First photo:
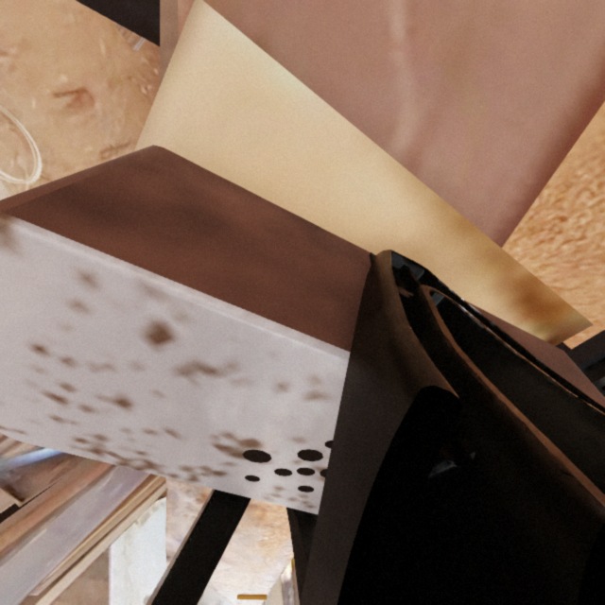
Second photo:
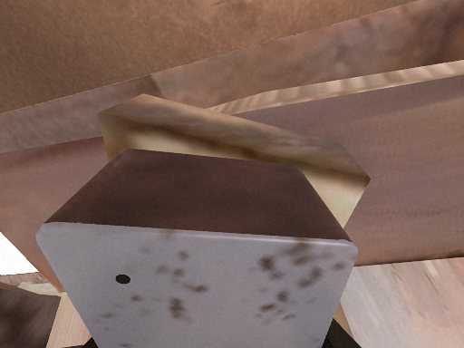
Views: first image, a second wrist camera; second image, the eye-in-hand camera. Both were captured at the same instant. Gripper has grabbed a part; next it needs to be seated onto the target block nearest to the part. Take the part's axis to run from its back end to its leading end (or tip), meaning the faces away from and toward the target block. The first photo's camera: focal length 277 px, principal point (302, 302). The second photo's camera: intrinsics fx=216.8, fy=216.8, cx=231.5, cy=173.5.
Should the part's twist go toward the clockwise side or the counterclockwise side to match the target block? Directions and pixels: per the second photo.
clockwise
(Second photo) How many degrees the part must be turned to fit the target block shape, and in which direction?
7° clockwise
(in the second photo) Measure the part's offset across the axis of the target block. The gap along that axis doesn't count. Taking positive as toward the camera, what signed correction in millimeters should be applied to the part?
-4.4 mm
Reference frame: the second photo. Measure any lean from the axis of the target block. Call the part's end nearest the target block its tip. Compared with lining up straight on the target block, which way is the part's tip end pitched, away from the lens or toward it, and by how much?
Away from the lens, 4°
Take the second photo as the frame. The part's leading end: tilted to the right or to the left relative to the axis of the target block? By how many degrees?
Left, 7°
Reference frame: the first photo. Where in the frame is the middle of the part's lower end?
(330, 339)
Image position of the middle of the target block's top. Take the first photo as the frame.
(318, 314)
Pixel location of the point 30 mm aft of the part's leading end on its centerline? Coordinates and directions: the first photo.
(331, 437)
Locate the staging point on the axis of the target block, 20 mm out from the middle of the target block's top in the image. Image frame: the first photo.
(317, 355)
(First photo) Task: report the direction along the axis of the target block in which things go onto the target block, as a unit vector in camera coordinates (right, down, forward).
[0.07, -0.51, 0.86]
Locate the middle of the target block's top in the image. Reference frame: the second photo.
(220, 265)
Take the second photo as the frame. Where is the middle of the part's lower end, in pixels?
(217, 278)
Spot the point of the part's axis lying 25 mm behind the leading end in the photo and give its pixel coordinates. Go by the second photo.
(217, 340)
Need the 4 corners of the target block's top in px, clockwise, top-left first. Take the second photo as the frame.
(97, 116), (382, 158), (281, 339), (139, 319)
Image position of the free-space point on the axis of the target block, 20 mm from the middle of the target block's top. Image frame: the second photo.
(214, 305)
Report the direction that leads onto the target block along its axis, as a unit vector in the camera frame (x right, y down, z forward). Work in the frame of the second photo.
[0.08, -0.52, 0.85]
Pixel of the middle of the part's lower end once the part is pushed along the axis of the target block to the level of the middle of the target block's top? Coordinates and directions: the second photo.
(220, 259)
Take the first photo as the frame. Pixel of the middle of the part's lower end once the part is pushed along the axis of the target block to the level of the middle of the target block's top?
(329, 320)
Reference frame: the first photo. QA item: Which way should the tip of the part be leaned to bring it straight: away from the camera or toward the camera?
The tip should be leaned 8° away from the camera.
